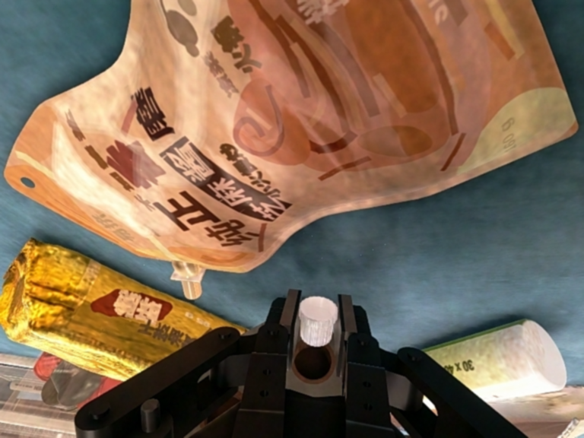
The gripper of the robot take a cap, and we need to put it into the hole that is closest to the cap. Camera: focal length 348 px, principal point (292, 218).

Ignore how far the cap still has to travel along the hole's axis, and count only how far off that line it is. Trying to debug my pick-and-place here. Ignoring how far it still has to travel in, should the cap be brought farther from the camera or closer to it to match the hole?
Closer

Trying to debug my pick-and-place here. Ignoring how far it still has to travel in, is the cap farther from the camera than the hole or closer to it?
Farther

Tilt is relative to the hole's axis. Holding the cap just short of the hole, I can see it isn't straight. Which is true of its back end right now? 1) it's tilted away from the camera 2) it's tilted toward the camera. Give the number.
1
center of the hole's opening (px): (312, 359)
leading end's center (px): (315, 335)
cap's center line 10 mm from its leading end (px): (317, 320)
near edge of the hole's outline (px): (308, 379)
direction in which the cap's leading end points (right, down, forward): [-0.04, 0.90, 0.43]
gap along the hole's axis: 28.2 mm
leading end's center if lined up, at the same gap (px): (316, 342)
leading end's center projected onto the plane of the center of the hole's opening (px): (312, 353)
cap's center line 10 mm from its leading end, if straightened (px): (317, 328)
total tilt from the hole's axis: 26°
